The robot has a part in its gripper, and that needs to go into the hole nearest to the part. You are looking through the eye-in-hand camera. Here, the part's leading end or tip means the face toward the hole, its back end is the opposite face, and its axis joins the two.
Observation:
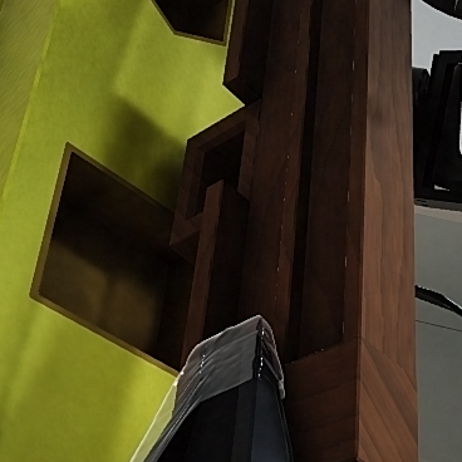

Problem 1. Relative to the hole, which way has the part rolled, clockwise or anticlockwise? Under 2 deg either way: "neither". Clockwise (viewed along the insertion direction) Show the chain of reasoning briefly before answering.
Across its leading end, its midline runs from (177,190) to (284,275)
Matched to the hole, that would run from (177,193) to (284,272)
So it's rolled about 3° clockwise
So: clockwise
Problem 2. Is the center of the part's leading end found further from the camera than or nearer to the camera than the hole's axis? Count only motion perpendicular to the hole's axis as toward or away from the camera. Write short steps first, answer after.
Leading end at (233,235), hole at (132,265)
Gap along the axis ≈ 3.4 mm
Pushed straight in, it lands at (221,241)
Its miss has a component of 89.5 px further from the camera
Scale that way ≈ 3.38 px/mm
Offset = 89.5 / 3.38 = 26.5 mm
So: further
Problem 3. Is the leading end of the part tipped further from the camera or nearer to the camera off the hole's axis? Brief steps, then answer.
Leading end at (233,235)
50 mm back along its center line: (446,126)
If it were straight, that would be at (439,127)
The difference has a component of 7.0 px further from the camera
At about 2.47 px/mm, that's 7.0 / 2.47 = 2.8 mm
Its back end leans asin(2.8 / 50) = 3° that way, so its leading end points nearer to the camera
So: nearer
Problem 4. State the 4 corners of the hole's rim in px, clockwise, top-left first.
(71,150), (210,242), (193,379), (37,294)
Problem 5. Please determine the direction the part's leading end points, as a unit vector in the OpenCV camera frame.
[-0.76, 0.36, 0.55]
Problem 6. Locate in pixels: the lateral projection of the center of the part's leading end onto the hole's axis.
(145,259)
